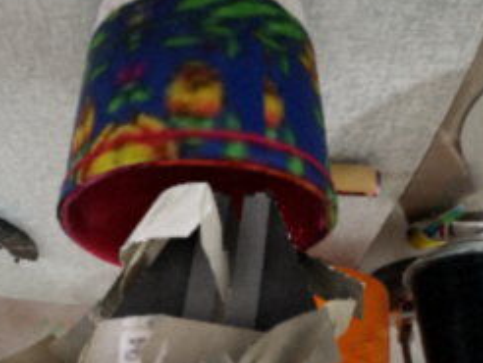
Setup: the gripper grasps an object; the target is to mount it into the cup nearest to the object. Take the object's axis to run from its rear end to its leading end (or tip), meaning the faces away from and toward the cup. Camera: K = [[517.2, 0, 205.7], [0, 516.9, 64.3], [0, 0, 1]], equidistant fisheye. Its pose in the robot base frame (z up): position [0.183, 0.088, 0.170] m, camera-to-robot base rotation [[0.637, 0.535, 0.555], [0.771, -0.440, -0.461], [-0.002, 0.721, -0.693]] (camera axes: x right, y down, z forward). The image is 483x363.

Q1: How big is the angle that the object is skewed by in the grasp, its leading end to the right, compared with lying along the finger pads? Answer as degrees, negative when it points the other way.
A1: -9
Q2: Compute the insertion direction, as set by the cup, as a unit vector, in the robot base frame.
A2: [0.00, 0.00, -1.00]
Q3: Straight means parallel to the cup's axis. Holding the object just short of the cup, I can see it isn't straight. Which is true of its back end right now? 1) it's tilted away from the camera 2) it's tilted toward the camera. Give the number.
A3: 2
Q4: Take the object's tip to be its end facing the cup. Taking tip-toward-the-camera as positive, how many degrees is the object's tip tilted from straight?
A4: -6 degrees
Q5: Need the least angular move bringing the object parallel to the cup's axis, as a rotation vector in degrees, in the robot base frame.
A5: [3, 5, 0]
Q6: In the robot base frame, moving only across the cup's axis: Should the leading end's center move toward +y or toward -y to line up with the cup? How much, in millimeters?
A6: 15 mm -y
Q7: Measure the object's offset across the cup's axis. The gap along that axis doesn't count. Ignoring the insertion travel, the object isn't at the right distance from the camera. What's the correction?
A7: Move it farther from the camera.
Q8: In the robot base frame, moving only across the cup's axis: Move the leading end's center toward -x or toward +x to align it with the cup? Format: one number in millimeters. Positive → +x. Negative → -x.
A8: 5
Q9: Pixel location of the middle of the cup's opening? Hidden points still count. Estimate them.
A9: x=197, y=229
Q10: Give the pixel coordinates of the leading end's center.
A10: x=227, y=263
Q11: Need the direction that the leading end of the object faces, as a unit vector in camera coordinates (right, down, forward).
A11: [0.02, -0.65, 0.76]
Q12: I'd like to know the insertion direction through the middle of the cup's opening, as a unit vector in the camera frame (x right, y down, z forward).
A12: [0.00, -0.72, 0.69]
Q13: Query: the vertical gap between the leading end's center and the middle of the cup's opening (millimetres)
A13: 16
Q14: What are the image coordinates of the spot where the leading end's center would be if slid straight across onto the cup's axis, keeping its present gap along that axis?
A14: x=196, y=281
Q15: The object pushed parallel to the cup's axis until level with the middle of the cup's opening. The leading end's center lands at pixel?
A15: x=226, y=208
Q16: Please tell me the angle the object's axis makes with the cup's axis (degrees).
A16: 6
